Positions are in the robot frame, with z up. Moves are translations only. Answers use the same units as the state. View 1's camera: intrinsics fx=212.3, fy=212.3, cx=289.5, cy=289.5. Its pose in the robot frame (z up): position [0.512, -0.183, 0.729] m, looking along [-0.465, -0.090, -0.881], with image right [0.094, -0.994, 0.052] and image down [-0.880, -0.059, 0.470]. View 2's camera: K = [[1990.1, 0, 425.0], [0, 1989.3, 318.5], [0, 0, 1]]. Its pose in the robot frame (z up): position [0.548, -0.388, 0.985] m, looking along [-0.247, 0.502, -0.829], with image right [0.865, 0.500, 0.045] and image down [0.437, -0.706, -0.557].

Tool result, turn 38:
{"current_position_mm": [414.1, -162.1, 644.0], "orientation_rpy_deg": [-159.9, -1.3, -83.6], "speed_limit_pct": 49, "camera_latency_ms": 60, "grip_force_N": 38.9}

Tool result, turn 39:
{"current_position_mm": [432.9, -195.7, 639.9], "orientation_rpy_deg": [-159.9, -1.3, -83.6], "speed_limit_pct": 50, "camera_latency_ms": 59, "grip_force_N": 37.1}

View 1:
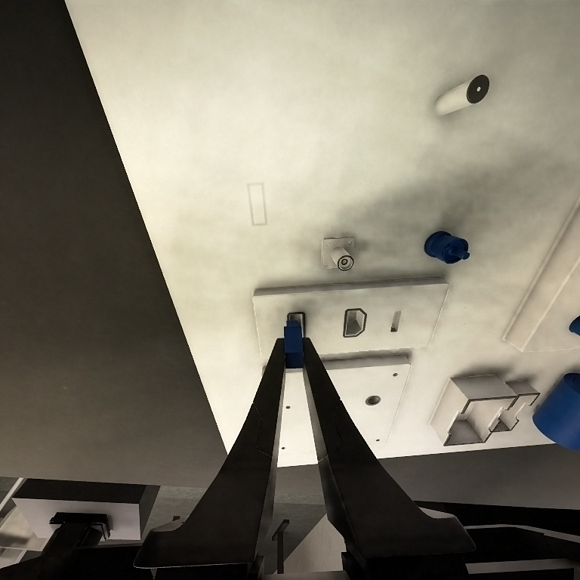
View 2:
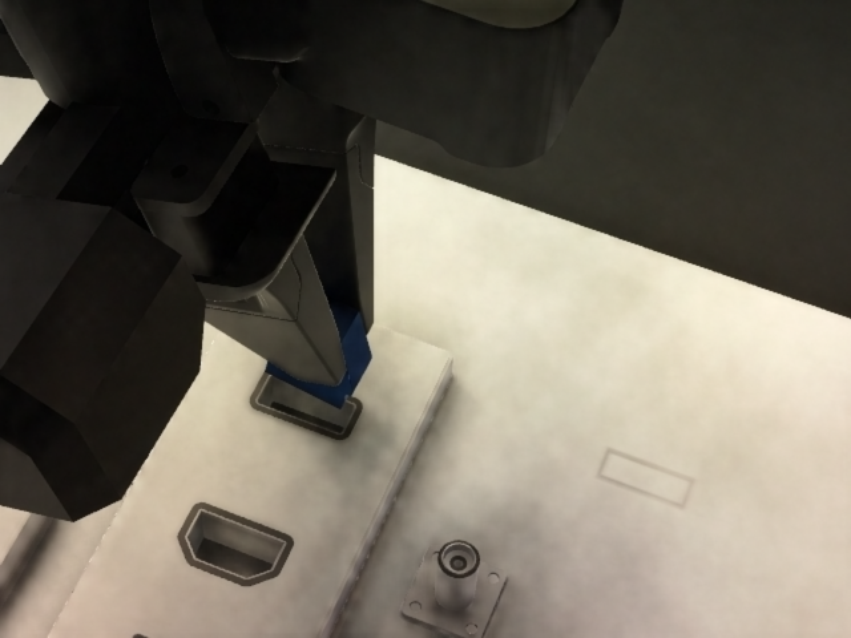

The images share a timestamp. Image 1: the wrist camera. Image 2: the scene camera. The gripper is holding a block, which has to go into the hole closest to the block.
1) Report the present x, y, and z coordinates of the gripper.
[432.9, -195.7, 639.9]
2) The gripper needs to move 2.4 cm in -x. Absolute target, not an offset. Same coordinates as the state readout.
[408.9, -195.7, 639.9]
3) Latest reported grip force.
37.1 N
